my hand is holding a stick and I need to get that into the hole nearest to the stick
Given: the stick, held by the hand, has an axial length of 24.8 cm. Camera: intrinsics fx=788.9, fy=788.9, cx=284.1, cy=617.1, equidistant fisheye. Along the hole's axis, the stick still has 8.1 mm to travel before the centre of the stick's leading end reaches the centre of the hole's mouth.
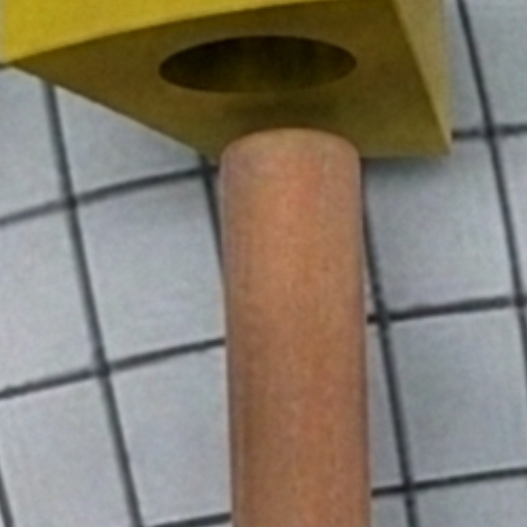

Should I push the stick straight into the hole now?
Not yet. Tilt the stick's back end 8 degrees away from the camera, pivoting on its leading end. Shift the stick 5 mm left and 27 mm toward the camera. Then push it straight in.

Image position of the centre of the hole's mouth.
[257, 67]

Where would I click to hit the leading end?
[288, 146]

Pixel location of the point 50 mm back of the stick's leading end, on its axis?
[296, 388]

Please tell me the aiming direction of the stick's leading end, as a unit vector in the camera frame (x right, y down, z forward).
[-0.03, -0.98, -0.22]

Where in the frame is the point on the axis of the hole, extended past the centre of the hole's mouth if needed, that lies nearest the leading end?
[258, 110]

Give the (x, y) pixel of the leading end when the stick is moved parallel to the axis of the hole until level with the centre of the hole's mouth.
[287, 109]

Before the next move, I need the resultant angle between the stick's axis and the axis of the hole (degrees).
8 degrees
